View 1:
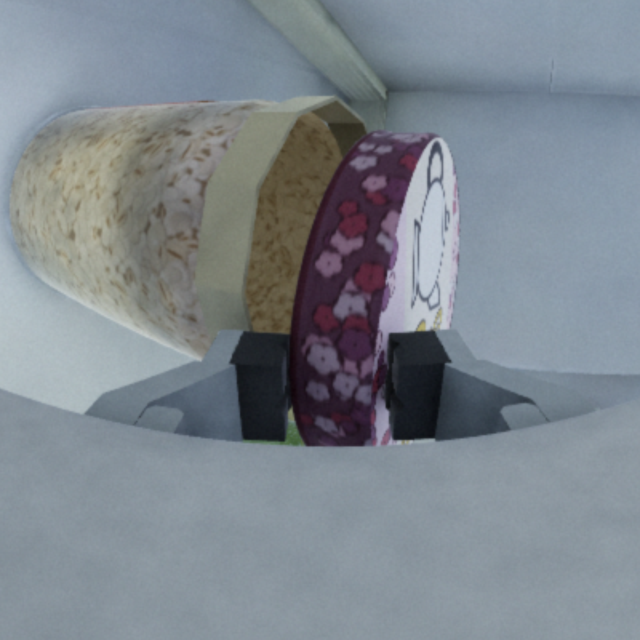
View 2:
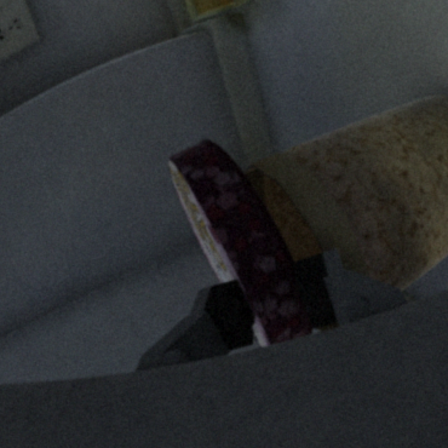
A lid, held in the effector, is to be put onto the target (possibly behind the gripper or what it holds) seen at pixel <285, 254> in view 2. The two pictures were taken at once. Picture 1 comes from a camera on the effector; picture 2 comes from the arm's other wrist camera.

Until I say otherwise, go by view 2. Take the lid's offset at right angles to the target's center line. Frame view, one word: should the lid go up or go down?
down
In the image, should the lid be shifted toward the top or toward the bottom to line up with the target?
Toward the bottom
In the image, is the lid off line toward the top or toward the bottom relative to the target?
Toward the top
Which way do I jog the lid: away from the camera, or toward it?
away
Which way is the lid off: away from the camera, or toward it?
toward
